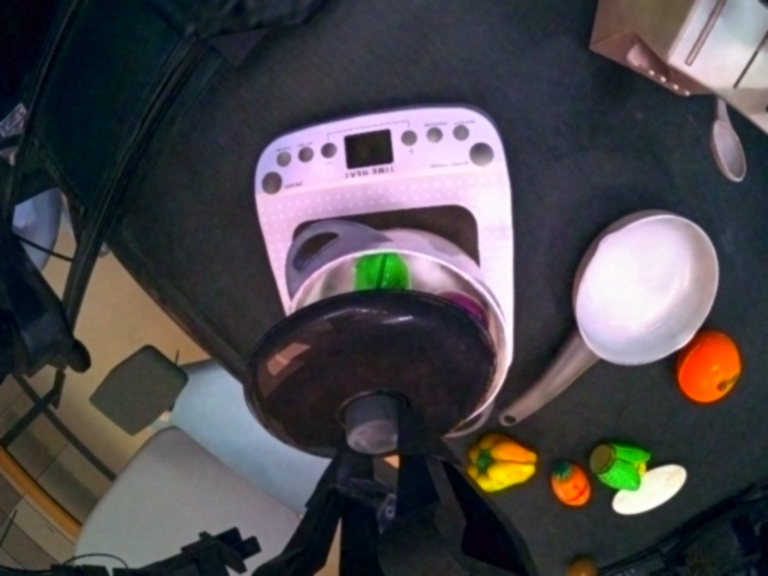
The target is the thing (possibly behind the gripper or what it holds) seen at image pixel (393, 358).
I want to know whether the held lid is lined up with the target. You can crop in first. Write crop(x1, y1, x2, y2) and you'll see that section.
crop(170, 130, 590, 550)
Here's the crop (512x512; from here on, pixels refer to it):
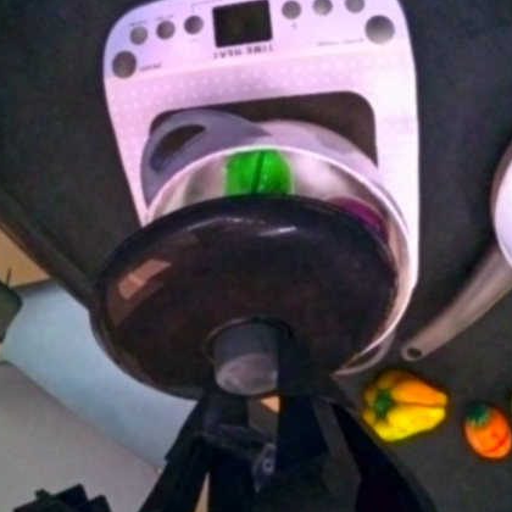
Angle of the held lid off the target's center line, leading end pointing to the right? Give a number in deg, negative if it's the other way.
-20
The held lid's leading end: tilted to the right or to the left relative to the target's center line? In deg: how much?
Left, 20°
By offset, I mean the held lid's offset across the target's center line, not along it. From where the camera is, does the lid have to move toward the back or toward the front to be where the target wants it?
front
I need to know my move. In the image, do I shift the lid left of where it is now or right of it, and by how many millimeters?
Right of it, 6 mm
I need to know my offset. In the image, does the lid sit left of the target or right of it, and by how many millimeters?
Left of it, 6 mm
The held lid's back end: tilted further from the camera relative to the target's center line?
Yes
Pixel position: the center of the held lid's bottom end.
(247, 316)
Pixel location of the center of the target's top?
(272, 279)
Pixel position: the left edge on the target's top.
(138, 242)
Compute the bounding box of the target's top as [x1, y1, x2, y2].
[139, 144, 414, 373]
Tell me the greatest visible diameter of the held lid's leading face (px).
305 px
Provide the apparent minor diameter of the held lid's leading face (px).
197 px
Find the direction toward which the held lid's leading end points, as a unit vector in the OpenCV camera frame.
[-0.15, -0.58, 0.80]
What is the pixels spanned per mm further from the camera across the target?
1.9
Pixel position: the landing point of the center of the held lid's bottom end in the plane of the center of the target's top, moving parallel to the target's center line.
(258, 278)
